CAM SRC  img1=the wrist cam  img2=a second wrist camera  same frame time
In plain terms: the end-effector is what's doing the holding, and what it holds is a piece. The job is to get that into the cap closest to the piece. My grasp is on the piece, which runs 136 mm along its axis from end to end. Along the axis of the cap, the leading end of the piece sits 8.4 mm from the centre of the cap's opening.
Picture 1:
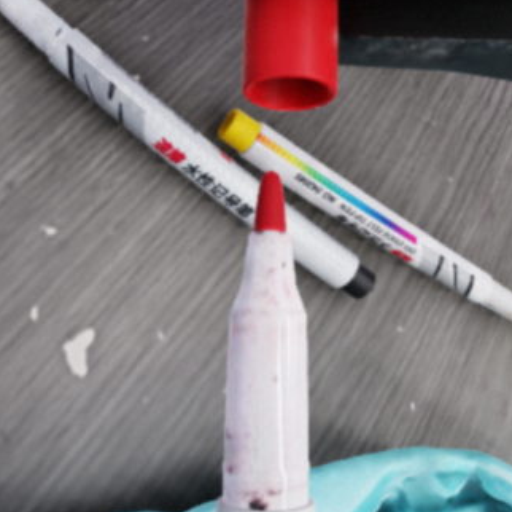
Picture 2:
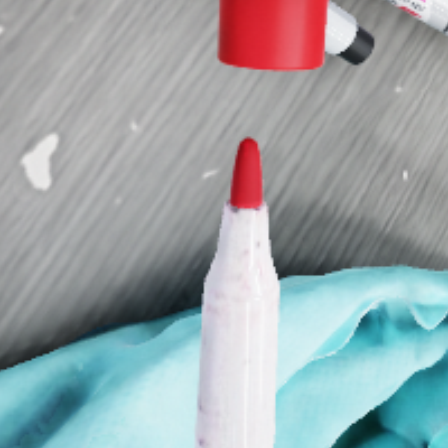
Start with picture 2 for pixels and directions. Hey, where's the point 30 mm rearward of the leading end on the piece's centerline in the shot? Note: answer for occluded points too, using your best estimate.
(235, 408)

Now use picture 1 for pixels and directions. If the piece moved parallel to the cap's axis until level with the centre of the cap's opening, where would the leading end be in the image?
(273, 101)

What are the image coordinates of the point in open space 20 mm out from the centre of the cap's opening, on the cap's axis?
(286, 273)

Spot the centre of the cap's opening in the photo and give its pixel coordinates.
(289, 94)

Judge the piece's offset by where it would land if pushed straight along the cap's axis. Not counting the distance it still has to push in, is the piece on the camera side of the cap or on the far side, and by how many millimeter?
On the far side, 2.1 mm.

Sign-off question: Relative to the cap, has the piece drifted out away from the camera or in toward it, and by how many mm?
Out away from the camera, 2.1 mm

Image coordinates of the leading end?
(271, 171)

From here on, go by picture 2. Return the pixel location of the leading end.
(249, 138)

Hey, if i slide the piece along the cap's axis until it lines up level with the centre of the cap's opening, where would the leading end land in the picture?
(252, 59)

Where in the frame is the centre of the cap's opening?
(270, 63)

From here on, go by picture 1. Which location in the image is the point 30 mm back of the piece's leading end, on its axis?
(266, 446)
